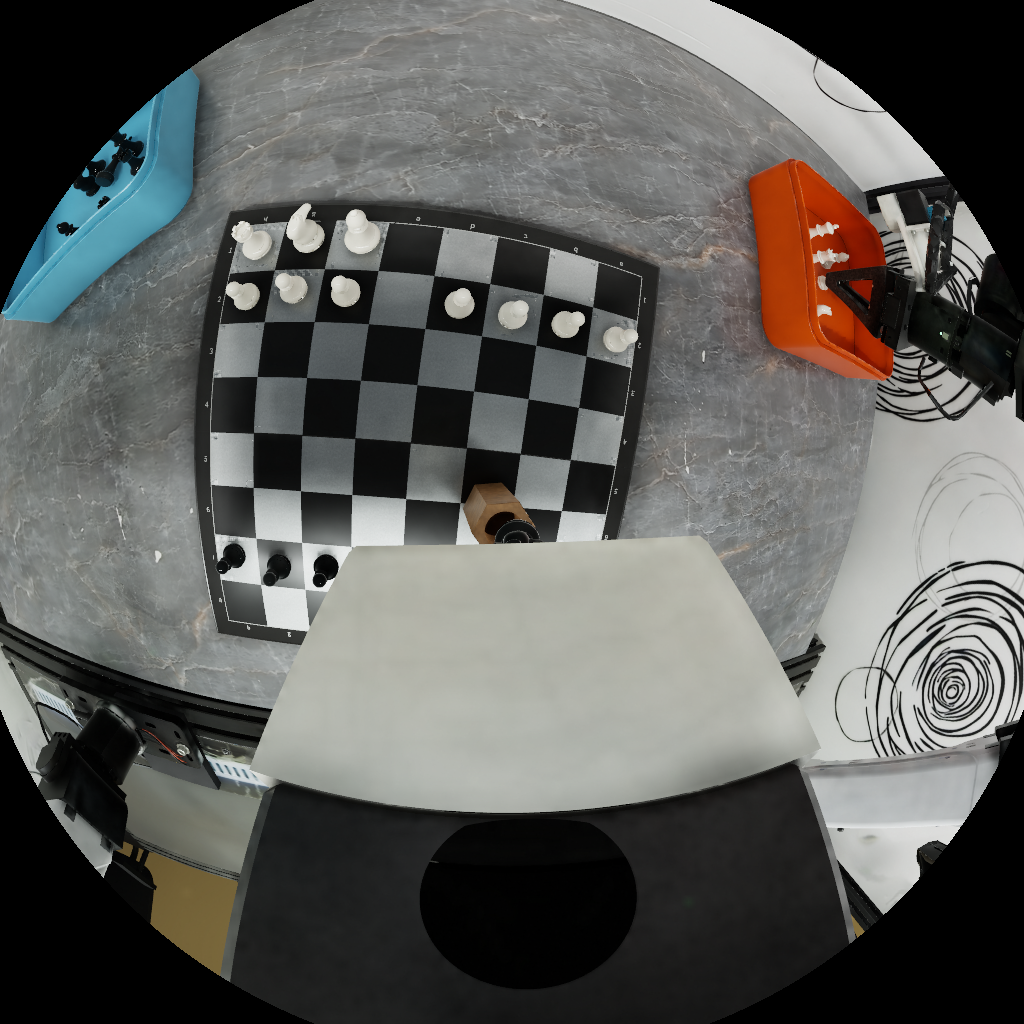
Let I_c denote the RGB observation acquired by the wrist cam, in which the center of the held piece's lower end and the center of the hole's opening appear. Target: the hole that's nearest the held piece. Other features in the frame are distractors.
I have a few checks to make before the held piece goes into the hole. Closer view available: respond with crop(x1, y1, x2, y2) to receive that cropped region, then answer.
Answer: crop(450, 460, 580, 590)
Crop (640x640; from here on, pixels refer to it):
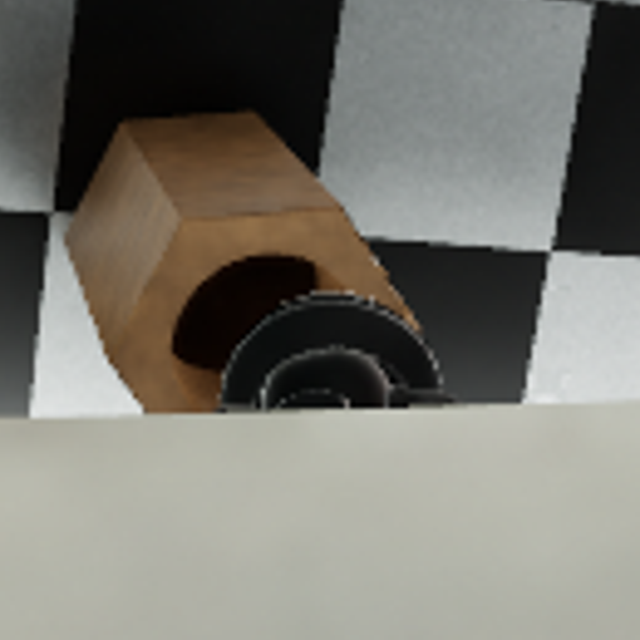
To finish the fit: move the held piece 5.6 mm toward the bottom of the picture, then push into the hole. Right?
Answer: No. Tilt the held piece's tail end 12° to the right and 5° toward the top of the picture, pivoting on its leading end. Then make that move, and slide it straight in.
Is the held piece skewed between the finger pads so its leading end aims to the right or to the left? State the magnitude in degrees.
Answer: 0°
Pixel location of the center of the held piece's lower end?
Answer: [330, 384]
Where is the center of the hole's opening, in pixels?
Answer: [267, 347]
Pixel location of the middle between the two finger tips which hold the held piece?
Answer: [335, 458]
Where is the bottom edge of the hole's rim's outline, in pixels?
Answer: [268, 437]
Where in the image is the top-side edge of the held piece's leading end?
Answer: [331, 286]
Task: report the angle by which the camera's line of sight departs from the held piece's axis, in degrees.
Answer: 26°
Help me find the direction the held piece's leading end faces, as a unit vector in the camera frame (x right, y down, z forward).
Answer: [-0.01, -0.37, 0.93]
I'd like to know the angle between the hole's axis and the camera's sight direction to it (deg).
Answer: 23°
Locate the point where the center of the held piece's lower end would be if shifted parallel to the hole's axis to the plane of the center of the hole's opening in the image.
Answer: [268, 292]
